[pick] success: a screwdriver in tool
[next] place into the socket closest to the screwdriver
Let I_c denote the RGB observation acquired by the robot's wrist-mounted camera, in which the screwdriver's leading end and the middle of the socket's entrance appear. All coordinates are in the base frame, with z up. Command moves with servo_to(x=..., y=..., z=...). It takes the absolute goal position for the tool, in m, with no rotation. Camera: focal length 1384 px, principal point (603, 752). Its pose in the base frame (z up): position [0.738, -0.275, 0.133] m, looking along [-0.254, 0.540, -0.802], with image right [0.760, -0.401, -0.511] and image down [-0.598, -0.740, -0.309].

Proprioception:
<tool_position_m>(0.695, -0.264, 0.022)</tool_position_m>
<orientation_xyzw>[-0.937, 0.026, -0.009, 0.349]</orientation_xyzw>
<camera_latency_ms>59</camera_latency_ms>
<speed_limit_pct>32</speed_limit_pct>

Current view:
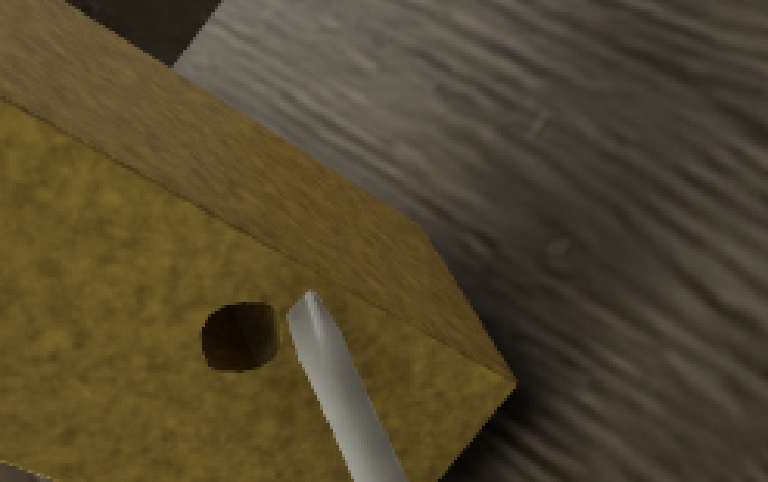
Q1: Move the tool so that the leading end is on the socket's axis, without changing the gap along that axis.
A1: servo_to(x=0.686, y=-0.264, z=0.021)

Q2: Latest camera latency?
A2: 59 ms
